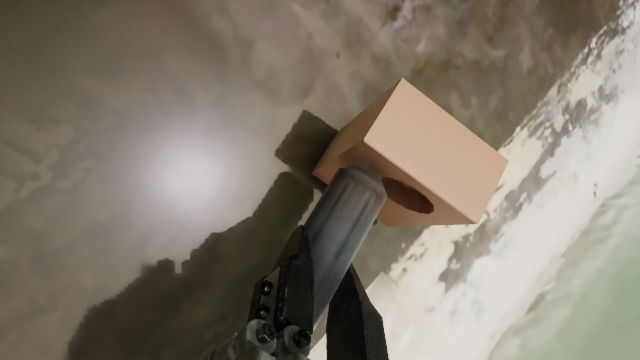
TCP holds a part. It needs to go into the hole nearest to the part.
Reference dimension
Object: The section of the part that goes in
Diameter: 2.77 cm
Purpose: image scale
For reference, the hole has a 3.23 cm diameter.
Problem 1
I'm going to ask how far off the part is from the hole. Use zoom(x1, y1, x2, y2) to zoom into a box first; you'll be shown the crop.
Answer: zoom(250, 120, 440, 310)
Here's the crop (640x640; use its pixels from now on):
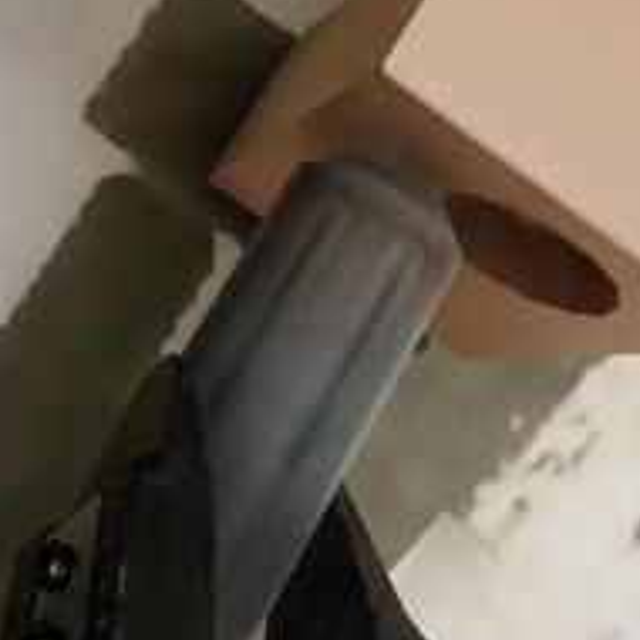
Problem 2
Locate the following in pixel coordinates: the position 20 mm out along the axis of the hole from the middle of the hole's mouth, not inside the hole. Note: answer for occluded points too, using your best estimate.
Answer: (450, 371)
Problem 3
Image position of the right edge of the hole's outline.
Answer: (616, 311)
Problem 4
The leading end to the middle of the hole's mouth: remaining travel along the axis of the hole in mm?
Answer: 2.6 mm
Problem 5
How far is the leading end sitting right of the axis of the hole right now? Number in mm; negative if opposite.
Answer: -19.9
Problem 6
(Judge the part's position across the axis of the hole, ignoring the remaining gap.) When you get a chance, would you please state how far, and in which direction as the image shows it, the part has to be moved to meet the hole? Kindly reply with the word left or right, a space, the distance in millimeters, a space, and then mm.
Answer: right 19.9 mm
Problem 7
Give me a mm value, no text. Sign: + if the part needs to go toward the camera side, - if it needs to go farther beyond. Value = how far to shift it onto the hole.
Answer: -4.0
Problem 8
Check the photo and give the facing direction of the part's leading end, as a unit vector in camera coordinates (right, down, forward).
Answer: [0.52, -0.81, 0.26]
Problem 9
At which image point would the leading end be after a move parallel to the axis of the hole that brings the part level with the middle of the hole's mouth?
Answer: (400, 177)
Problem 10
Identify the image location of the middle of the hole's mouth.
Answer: (516, 254)
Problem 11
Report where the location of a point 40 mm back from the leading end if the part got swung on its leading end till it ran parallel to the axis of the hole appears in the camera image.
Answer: (246, 430)
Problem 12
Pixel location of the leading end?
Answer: (391, 192)
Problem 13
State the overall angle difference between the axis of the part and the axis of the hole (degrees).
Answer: 0°
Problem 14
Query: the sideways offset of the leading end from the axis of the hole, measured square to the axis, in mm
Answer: 20.3 mm
